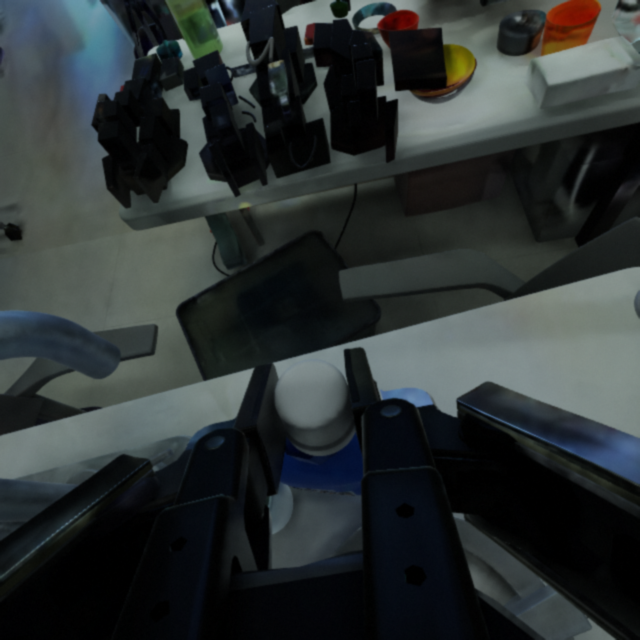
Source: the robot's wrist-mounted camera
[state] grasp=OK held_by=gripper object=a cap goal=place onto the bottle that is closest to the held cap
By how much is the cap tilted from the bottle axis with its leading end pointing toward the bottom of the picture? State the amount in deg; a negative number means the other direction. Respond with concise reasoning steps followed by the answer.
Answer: Leading end at (320, 416)
20 mm back along its center line: (311, 395)
If it were straight, that would be at (307, 402)
The difference has a component of 6.7 px toward the top of the picture
At about 3.42 px/mm, that's 6.7 / 3.42 = 2.0 mm
Its rear end leans asin(2.0 / 20) = 6° that way, so its leading end points toward the bottom of the picture
=> 6
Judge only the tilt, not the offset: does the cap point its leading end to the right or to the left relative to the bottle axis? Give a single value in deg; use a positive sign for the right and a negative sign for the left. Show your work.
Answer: Leading end at (320, 416)
20 mm back along its center line: (311, 395)
If it were straight, that would be at (307, 402)
The difference has a component of 3.9 px to the right
At about 3.38 px/mm, that's 3.9 / 3.38 = 1.2 mm
Its rear end leans asin(1.2 / 20) = 3° that way, so its leading end points to the left
=> -3
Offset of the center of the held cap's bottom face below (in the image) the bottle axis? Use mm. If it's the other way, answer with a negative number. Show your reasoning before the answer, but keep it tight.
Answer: Leading end at (320, 416), bottle at (304, 428)
Gap along the axis ≈ 3.3 mm
Pushed straight on, it lands at (322, 419)
Its miss has a component of 9.1 px toward the top of the picture
Scale that way ≈ 2.98 px/mm
Offset = 9.1 / 2.98 = 3.1 mm
=> -3.1
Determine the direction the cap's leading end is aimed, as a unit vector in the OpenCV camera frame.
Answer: [0.13, 0.53, 0.84]
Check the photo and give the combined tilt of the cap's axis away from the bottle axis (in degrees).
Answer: 7
